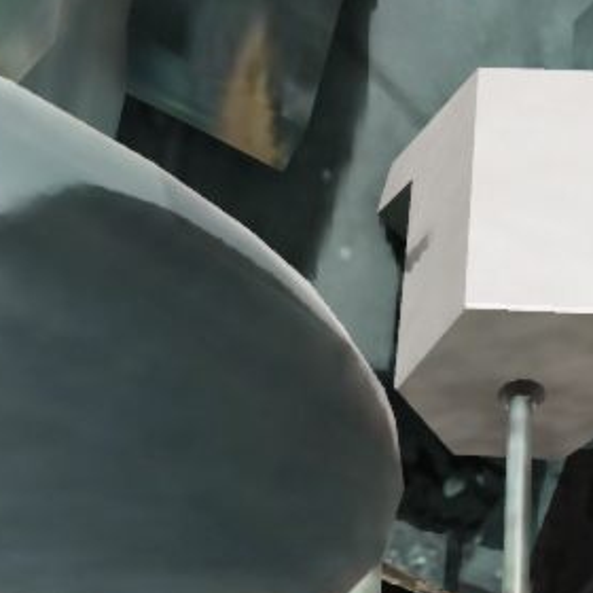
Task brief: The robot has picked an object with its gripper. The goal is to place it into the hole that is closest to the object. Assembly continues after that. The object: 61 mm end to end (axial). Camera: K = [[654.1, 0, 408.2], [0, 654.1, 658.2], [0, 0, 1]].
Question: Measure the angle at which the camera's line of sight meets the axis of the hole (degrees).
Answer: 53 deg

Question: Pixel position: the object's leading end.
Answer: (520, 400)

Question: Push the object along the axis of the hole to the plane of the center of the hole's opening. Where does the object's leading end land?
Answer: (520, 394)

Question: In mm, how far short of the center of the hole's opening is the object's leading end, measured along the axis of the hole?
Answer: 1.2 mm

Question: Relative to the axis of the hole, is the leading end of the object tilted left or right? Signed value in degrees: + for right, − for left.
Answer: 0

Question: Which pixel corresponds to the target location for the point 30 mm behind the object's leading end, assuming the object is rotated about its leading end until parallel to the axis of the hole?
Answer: (515, 557)

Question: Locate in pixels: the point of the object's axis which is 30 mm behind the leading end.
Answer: (516, 562)

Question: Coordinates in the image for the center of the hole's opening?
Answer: (521, 395)

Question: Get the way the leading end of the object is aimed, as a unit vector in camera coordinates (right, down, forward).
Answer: [0.05, -0.98, 0.19]

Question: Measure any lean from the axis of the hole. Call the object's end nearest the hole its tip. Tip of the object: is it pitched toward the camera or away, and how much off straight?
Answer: Toward, 4°

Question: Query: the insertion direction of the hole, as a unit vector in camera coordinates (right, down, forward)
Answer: [0.07, -0.96, 0.26]
